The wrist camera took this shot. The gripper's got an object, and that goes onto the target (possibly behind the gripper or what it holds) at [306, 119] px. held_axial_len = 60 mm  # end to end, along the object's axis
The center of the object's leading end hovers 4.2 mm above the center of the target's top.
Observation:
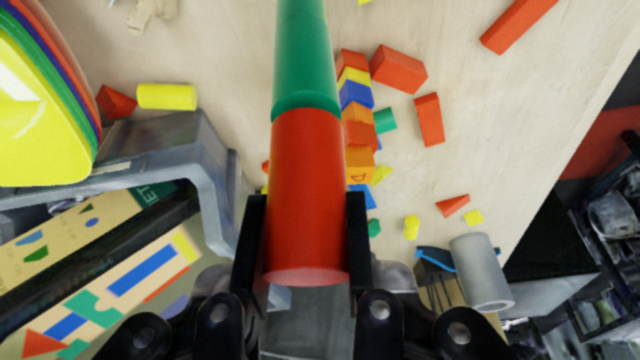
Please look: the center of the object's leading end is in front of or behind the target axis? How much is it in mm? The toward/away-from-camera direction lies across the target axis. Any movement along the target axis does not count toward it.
behind, 1.8 mm
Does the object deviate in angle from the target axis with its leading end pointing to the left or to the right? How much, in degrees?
right, 3°
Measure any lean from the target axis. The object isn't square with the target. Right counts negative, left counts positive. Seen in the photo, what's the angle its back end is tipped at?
3°
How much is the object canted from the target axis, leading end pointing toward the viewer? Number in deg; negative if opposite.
+8
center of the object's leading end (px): (307, 130)
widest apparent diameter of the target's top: 71 px
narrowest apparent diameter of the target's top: 52 px
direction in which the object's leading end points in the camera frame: [-0.02, -0.88, 0.47]
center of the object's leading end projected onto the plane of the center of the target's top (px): (306, 123)
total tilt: 9°
